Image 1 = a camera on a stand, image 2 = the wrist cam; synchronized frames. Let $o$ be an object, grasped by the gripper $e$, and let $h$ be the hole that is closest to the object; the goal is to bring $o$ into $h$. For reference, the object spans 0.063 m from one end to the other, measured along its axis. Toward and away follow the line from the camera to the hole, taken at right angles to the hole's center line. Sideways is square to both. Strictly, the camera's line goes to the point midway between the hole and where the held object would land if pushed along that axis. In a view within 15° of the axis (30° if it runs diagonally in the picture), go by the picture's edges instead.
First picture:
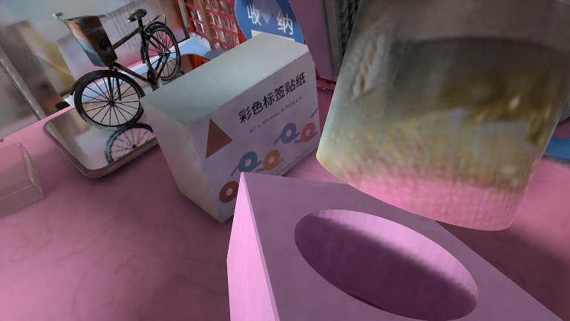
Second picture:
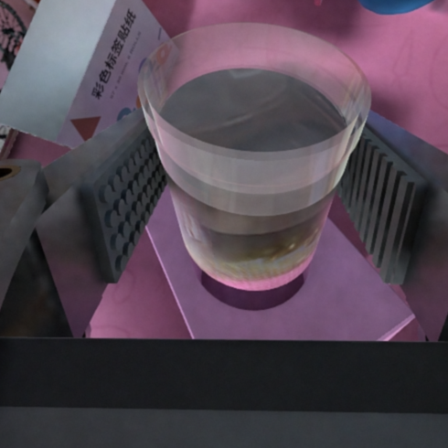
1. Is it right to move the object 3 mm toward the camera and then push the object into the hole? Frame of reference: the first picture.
Not yet. That move goes the wrong way. Swing the object's back end 3° left, pivoting on its leading end. Shift the object 3 mm away from the camera. Then guide it straight in.
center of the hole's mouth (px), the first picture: [380, 251]
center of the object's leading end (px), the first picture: [403, 182]
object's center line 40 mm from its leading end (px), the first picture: [457, 33]
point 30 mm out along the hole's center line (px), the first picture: [408, 157]
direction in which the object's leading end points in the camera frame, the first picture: [-0.24, 0.93, 0.26]
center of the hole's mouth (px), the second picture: [249, 243]
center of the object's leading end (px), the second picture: [248, 221]
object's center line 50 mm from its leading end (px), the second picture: [250, 116]
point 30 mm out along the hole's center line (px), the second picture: [245, 204]
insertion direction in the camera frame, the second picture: [0.06, 0.65, 0.76]
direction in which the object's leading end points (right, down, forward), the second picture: [0.01, 0.66, 0.75]
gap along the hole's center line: 23 mm
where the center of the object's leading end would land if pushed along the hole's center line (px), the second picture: [250, 249]
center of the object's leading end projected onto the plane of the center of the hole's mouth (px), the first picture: [381, 256]
